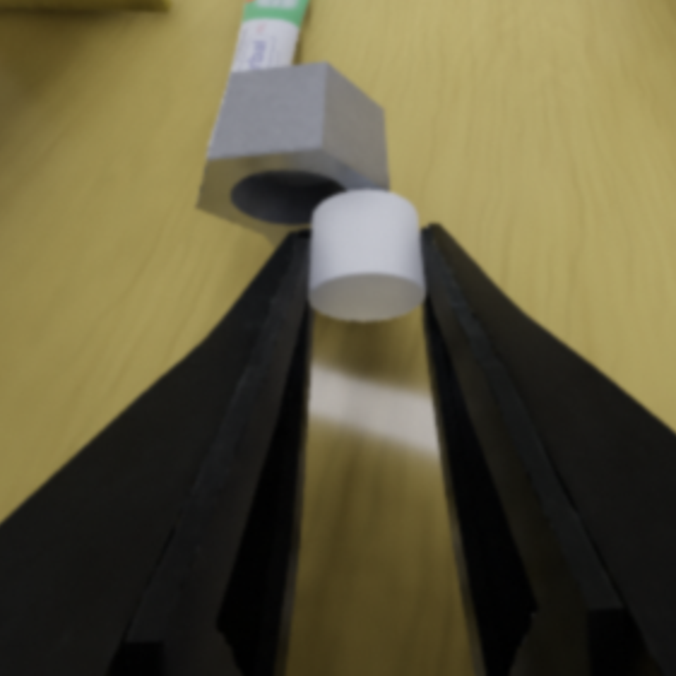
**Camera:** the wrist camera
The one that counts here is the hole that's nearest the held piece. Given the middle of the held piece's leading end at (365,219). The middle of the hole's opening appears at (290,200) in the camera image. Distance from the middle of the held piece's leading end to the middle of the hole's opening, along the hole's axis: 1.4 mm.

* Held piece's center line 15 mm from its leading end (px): (366,283)
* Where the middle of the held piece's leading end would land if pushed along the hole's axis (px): (364,213)
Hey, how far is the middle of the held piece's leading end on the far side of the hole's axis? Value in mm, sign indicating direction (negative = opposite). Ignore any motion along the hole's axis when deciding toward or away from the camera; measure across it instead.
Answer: 6.7
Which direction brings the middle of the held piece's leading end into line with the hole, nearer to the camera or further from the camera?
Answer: Nearer
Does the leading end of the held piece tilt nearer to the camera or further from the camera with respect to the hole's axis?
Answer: Further
